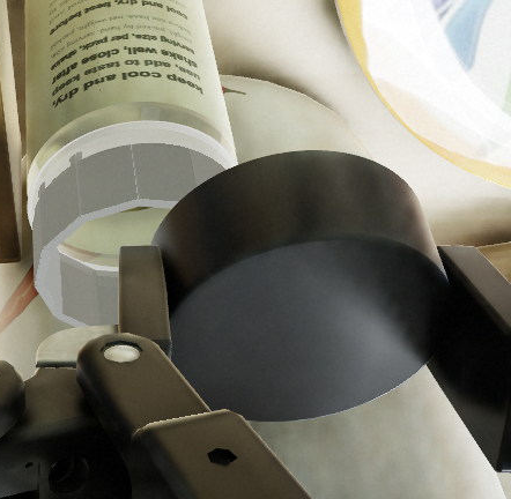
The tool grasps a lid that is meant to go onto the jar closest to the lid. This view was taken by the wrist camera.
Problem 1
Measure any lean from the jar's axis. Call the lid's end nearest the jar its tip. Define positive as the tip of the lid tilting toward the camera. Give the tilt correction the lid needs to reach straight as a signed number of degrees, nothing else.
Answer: 2.9

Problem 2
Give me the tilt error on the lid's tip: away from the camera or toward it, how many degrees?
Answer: Away from the camera, 2.9°

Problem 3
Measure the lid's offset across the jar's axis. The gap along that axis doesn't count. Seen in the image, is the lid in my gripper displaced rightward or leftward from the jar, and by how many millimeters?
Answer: Rightward, 26 mm

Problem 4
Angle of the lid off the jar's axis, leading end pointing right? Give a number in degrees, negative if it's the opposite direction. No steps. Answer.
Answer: +0.3

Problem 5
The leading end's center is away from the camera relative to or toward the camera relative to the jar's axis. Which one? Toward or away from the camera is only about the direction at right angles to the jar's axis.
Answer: toward

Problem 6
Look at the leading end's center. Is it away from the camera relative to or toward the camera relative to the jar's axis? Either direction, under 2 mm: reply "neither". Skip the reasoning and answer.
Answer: toward
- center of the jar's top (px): (144, 276)
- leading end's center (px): (282, 255)
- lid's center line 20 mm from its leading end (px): (304, 341)
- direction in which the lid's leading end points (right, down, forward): [-0.02, -0.71, 0.70]
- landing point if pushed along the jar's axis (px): (272, 216)
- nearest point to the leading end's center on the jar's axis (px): (149, 315)
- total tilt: 2.9°
